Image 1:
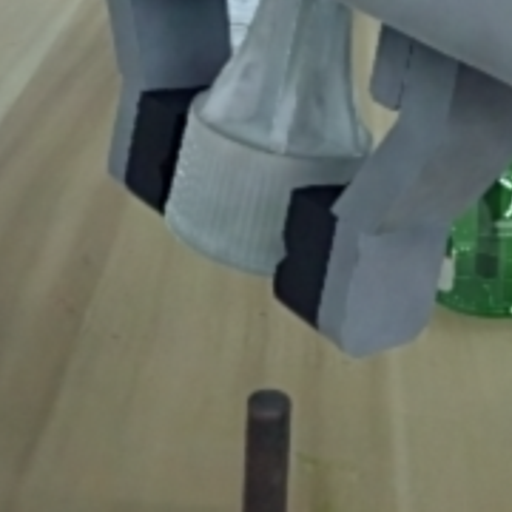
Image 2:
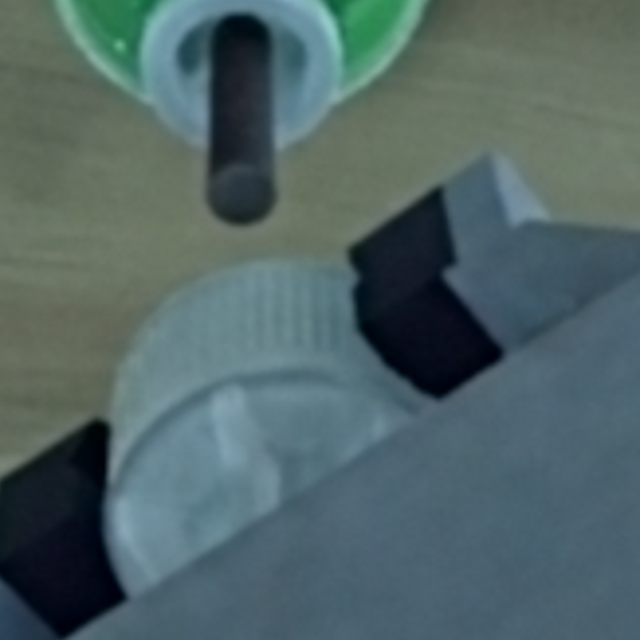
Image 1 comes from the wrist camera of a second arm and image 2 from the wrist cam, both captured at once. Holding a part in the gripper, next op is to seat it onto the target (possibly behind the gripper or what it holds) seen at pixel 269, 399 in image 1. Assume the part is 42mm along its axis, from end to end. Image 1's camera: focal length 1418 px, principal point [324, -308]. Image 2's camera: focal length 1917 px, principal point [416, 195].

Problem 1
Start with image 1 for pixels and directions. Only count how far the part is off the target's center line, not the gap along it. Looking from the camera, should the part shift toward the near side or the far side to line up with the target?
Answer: Far side
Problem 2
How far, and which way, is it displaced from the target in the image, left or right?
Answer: 2.6 mm left
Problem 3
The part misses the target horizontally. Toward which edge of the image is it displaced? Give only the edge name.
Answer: left
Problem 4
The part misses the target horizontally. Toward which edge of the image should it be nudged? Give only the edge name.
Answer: right
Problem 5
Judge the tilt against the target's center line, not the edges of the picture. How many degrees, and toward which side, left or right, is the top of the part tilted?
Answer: 9.0 degrees, right
